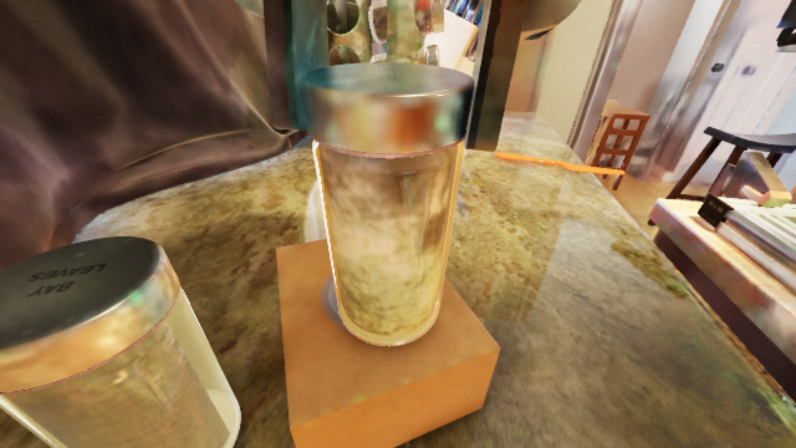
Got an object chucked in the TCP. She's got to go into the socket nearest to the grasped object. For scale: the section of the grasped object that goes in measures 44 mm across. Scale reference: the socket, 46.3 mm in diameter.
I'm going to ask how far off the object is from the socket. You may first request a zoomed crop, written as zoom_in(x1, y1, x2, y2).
zoom_in(220, 0, 660, 440)
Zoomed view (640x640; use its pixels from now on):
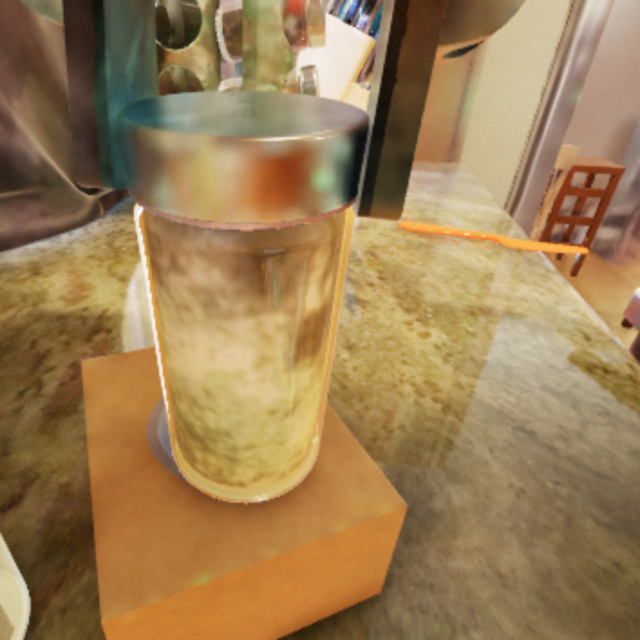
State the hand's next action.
Tilt the object's top 4.9° further from the camera, pivoting on its leading end. Move the object 5 mm to the left and 13 mm further from the camera. Then slide it straight in.
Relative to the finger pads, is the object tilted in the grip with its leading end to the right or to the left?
right
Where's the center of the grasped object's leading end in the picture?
(245, 440)
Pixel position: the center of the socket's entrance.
(228, 420)
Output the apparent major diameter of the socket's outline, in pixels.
140 px
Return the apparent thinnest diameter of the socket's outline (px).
100 px
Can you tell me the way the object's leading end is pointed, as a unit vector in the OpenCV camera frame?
[-0.02, 0.81, 0.59]
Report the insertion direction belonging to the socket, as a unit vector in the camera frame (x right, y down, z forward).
[-0.02, 0.85, 0.52]
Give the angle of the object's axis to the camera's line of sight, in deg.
38.7°
